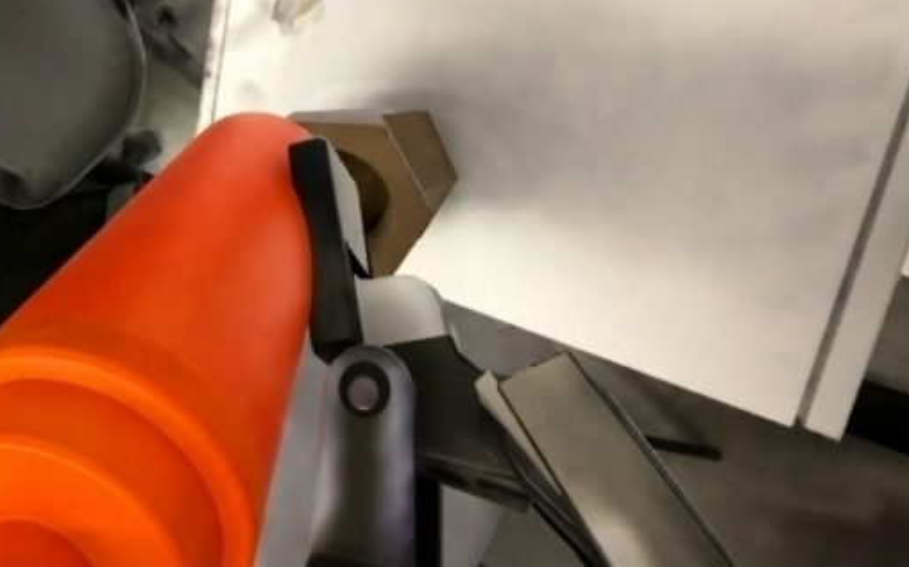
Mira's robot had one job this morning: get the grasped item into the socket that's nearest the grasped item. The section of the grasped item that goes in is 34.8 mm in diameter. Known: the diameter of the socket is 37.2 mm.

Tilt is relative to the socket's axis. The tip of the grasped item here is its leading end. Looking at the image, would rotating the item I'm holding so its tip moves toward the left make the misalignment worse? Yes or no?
No
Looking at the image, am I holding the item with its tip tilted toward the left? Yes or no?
No
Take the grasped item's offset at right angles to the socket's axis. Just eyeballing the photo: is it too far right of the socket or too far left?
It's too far left.
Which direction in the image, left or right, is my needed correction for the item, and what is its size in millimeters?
Right, 12 mm
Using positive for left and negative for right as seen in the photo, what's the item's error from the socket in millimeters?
+12 mm
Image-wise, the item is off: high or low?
High
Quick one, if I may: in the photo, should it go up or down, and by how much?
Down, 16 mm
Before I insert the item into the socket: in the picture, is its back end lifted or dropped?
Dropped
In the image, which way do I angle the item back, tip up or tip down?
Tip down
